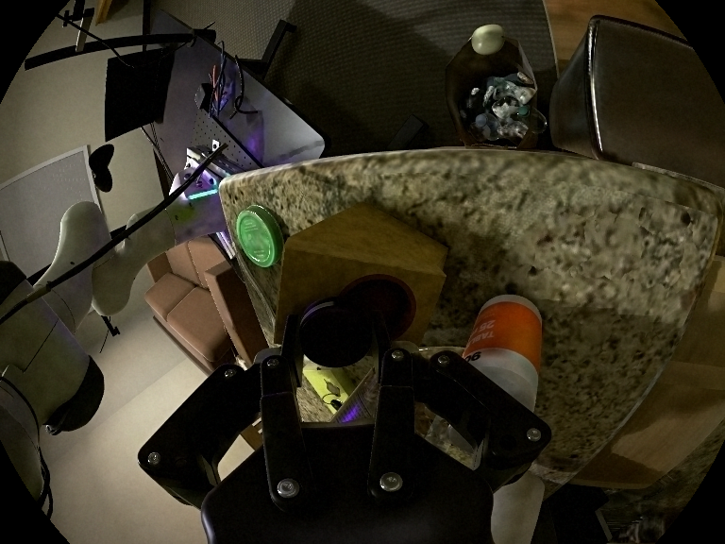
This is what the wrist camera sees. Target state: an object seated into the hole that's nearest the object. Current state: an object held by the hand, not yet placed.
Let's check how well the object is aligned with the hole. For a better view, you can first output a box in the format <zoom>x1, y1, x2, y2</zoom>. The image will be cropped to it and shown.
<zoom>190, 150, 470, 430</zoom>
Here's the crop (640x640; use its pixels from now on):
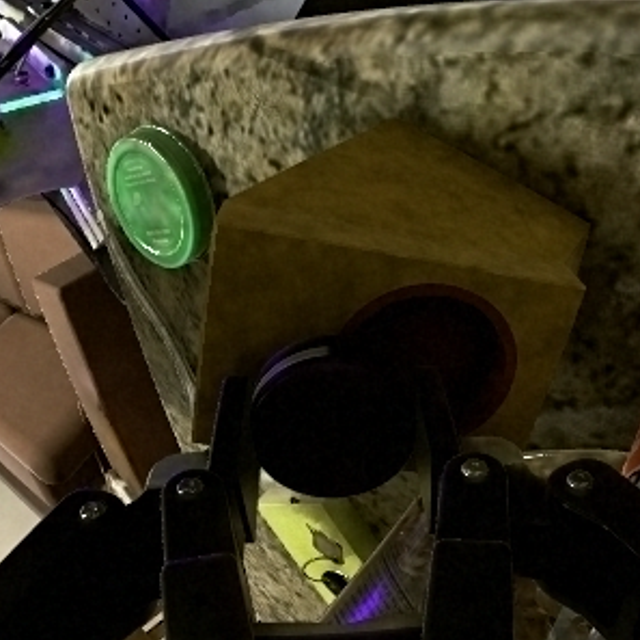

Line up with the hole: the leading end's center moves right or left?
Right

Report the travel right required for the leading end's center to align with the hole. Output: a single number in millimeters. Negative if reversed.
24.1

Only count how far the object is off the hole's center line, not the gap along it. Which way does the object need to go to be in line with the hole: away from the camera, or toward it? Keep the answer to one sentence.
It needs to go toward the camera.

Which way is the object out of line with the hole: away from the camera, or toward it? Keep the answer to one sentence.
It is out of line away from the camera.

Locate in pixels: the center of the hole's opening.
(424, 372)

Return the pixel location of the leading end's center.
(331, 403)

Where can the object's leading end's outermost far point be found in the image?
(344, 463)

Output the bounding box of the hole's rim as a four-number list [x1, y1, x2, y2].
[340, 295, 505, 439]

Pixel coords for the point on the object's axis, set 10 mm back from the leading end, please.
(333, 427)

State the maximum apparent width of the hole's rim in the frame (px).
168 px

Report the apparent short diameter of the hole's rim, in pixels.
141 px

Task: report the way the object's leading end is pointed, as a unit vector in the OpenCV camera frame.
[-0.11, -0.39, 0.91]

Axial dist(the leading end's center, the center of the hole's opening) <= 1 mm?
Yes

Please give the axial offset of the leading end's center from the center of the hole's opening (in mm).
0.6 mm

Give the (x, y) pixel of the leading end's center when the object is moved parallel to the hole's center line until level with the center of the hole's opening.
(331, 402)

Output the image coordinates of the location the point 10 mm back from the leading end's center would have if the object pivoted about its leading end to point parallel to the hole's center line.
(333, 427)

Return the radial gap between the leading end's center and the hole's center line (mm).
24.5 mm
